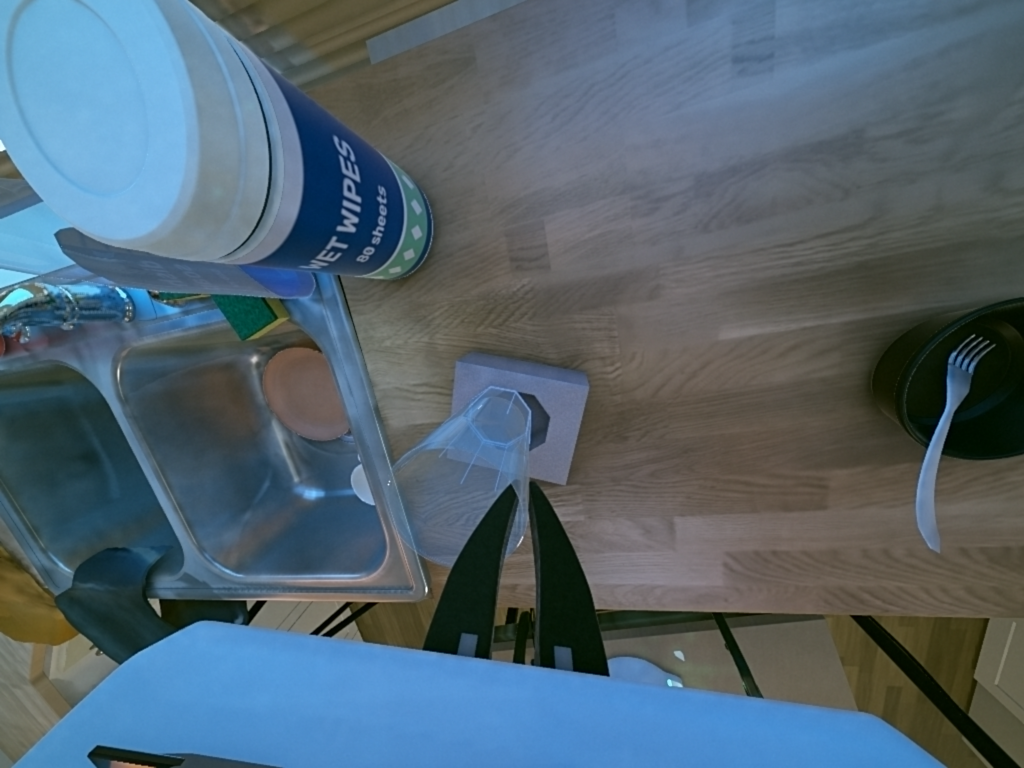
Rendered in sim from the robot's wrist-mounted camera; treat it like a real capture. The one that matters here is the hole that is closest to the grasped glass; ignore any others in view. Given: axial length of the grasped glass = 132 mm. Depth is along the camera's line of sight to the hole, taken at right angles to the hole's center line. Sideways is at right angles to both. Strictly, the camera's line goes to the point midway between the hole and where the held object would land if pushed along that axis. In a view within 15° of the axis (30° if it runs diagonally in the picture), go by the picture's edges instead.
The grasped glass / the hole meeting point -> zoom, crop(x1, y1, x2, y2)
crop(390, 380, 610, 600)
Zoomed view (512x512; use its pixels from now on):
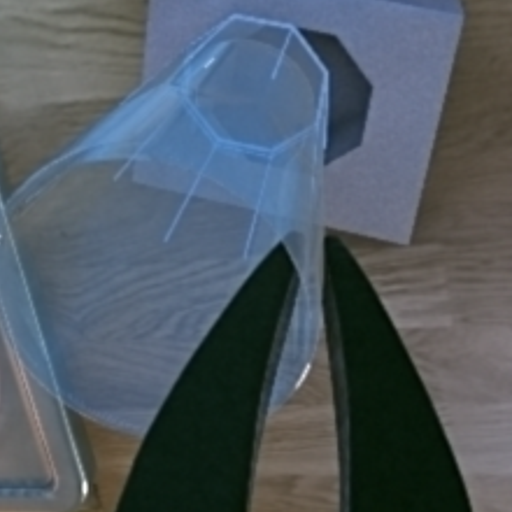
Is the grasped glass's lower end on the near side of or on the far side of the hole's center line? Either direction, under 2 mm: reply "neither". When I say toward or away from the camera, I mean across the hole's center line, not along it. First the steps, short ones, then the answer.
Leading end at x=254, y=84, hole at x=290, y=100
Gap along the axis ≈ 3.0 mm
Pushed straight in, it lands at x=256, y=81
Its miss has a component of 2.5 px to the near side
Scale that way ≈ 2.2 px/mm
Offset = 2.5 / 2.2 = 1.1 mm
Answer: neither
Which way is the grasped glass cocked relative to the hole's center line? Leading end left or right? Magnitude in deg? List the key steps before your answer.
Leading end at x=254, y=84
50 mm back along its center line: x=226, y=141
If it were straight, that would be at x=224, y=139
The difference has a component of 2.0 px right
At about 2.93 px/mm, that's 2.0 / 2.93 = 0.7 mm
Its back end leans asin(0.7 / 50) = 1° that way, so its leading end points left
Answer: left, 1°
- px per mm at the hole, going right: 2.4
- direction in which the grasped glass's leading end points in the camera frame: [0.15, -0.29, 0.95]
